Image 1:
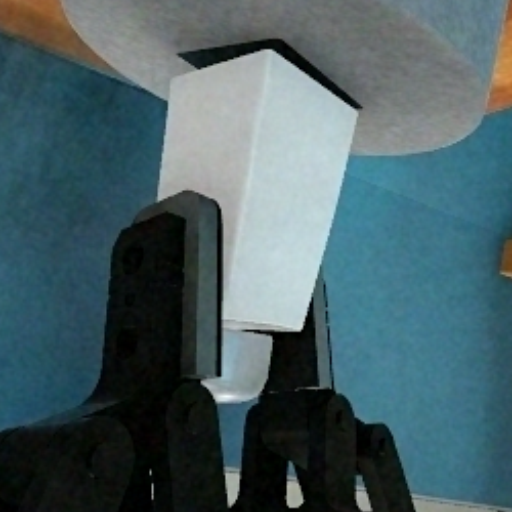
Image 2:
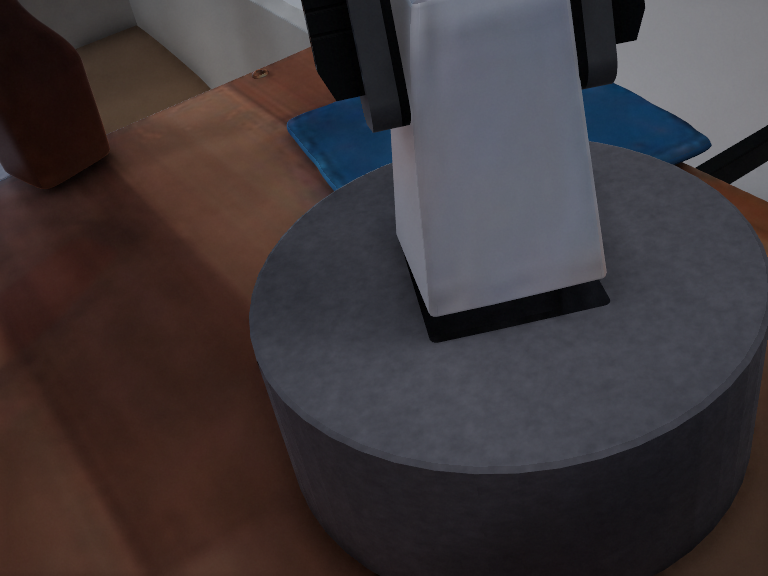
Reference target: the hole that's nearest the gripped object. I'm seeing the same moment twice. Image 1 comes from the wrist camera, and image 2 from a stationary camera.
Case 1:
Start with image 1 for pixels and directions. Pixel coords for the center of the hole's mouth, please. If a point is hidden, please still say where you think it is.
(270, 81)
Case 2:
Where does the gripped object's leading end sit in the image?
(265, 94)
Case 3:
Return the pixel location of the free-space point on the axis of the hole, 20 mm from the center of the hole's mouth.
(249, 156)
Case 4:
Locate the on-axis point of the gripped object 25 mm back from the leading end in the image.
(248, 189)
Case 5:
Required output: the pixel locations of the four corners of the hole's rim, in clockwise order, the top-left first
(173, 53), (279, 37), (365, 109), (264, 112)
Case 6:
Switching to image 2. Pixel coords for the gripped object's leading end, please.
(494, 255)
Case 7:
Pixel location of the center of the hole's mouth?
(498, 268)
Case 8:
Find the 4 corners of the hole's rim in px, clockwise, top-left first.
(399, 238), (556, 203), (612, 303), (430, 344)
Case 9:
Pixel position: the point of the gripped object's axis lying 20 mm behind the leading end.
(485, 165)
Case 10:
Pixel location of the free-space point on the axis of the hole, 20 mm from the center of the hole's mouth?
(490, 187)
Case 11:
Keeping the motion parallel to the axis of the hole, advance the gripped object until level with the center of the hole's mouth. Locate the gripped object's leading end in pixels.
(496, 269)
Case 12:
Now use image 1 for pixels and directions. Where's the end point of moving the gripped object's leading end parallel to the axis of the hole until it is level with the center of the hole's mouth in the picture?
(269, 80)
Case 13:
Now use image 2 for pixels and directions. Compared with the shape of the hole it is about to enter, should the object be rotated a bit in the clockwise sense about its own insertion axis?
Yes
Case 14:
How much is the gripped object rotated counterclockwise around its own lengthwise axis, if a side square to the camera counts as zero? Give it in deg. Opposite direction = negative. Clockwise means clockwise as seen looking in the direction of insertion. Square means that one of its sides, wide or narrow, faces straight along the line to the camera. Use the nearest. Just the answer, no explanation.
13
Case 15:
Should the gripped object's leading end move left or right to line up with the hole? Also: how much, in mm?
0.4 mm right
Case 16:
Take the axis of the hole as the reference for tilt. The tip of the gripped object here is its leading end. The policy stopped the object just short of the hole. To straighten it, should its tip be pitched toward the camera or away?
Its tip should be pitched away from the camera.
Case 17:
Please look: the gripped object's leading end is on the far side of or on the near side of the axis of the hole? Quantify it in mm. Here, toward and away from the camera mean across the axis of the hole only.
0.3 mm to the near side
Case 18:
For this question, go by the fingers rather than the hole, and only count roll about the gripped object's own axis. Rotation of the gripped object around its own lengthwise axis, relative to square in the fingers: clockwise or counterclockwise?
Counterclockwise
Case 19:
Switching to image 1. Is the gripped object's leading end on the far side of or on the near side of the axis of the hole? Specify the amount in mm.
0.2 mm to the near side
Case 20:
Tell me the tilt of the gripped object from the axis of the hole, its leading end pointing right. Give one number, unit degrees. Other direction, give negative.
-5
